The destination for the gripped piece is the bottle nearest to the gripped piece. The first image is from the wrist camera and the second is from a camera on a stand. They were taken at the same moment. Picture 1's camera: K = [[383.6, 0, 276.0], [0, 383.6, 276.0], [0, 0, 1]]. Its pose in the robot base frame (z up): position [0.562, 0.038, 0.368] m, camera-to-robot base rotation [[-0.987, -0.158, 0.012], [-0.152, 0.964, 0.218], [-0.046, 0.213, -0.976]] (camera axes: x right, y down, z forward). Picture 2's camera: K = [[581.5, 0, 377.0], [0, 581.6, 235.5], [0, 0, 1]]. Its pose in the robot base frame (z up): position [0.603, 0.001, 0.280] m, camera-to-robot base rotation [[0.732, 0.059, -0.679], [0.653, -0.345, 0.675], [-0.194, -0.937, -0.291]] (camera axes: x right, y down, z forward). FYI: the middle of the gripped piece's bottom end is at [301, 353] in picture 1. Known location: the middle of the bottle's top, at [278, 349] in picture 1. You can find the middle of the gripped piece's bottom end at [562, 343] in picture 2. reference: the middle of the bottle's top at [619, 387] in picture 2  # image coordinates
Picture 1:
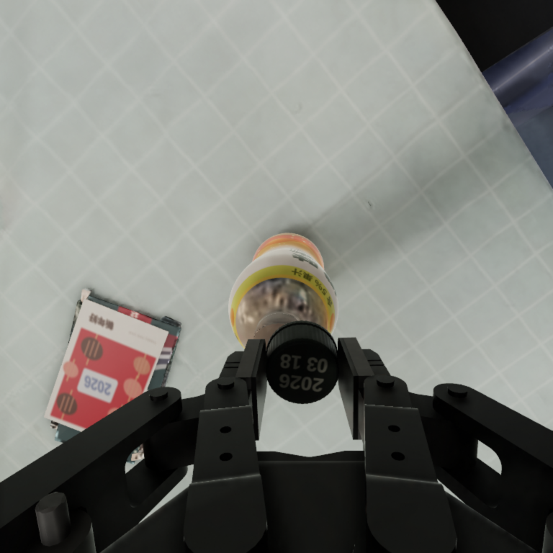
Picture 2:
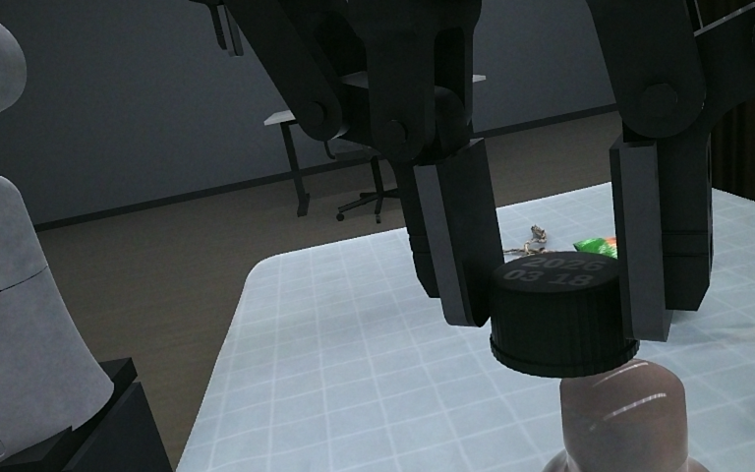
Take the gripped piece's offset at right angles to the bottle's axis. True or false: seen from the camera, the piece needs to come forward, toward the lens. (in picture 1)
False
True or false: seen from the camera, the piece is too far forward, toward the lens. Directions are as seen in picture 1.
True
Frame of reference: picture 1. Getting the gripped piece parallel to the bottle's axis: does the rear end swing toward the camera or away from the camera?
Toward
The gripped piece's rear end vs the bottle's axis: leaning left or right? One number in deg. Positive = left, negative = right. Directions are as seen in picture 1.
0
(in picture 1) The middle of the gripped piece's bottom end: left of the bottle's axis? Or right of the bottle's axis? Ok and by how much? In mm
Right, 10.2 mm
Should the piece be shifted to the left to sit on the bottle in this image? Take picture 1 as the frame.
Yes
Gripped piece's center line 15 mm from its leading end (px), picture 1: [302, 371]
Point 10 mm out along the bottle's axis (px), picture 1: [277, 358]
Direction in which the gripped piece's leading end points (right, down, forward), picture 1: [0.04, -0.27, 0.96]
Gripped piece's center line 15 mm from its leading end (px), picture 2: [556, 278]
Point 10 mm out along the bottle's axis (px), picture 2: [616, 346]
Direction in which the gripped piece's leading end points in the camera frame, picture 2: [0.17, 0.96, 0.24]
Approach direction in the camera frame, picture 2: [0.19, 0.94, 0.29]
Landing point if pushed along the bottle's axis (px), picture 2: [567, 387]
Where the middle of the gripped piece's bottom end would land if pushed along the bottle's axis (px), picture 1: [301, 343]
